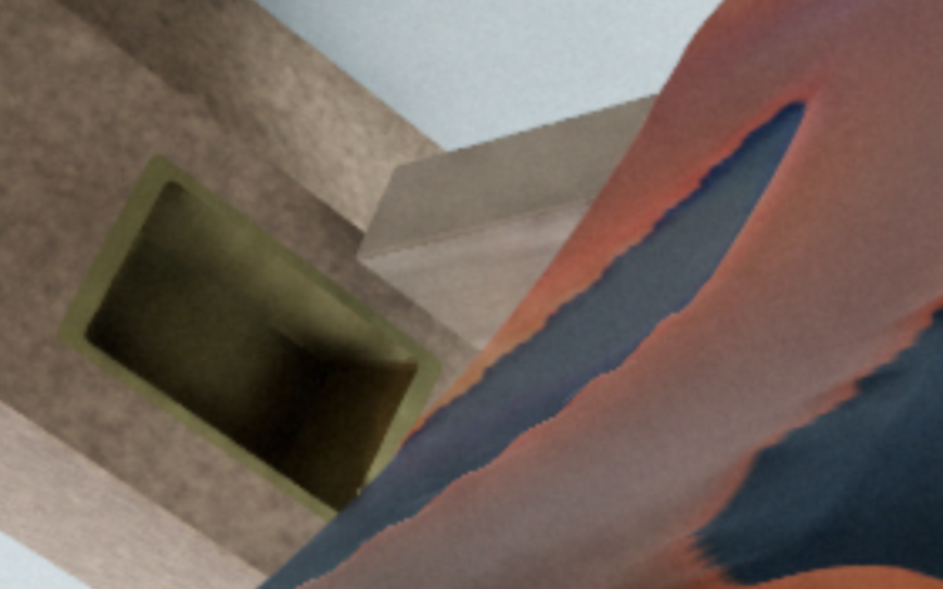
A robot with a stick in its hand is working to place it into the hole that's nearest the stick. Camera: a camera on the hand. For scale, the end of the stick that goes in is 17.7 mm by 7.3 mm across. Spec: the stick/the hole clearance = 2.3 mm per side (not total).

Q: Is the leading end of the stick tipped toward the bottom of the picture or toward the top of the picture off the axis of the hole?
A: Down
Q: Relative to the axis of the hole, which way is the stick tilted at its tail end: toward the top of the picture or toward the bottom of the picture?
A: Up
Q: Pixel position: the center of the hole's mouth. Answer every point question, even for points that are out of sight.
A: (258,350)
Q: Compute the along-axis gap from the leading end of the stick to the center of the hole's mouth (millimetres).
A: 4.1
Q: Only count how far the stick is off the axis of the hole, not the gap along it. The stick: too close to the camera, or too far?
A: Too far
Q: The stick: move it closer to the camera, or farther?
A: Closer
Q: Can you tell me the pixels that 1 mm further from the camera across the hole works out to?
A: 13.4
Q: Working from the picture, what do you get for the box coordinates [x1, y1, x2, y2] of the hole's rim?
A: [81, 176, 421, 518]
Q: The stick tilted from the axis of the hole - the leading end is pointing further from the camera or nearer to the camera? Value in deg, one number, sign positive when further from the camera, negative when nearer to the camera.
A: -3
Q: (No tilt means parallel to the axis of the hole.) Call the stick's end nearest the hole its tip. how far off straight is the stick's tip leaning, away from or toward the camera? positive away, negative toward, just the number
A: -3°
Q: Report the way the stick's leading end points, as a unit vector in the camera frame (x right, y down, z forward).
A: [-0.63, 0.17, 0.76]
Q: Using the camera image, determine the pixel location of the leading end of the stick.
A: (469,284)
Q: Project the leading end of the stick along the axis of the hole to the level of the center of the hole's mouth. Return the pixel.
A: (434,288)
